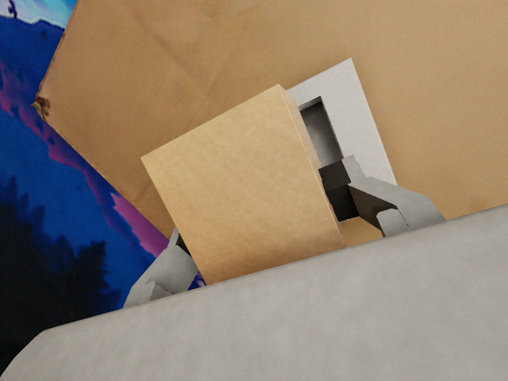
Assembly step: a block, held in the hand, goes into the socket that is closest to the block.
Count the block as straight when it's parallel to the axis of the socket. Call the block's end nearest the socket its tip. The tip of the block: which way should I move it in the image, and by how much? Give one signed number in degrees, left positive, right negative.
-2°
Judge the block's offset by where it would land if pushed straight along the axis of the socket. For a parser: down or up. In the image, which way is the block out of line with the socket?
down
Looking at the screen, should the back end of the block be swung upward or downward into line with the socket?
upward
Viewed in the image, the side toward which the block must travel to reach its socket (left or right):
Right
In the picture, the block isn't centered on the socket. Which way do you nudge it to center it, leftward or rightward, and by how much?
Rightward, 12.4 mm
